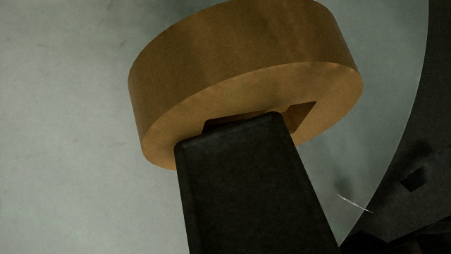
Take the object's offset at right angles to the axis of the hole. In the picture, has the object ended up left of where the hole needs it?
Yes

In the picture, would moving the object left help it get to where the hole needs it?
No

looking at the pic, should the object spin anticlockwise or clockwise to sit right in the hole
clockwise

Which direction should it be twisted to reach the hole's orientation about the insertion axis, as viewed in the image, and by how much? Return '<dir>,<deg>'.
clockwise,19

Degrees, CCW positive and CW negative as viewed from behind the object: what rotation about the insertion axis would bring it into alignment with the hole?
-19°

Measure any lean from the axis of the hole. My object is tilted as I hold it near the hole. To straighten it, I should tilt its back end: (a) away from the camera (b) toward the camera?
a

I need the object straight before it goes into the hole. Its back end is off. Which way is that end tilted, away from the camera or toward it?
Toward the camera.
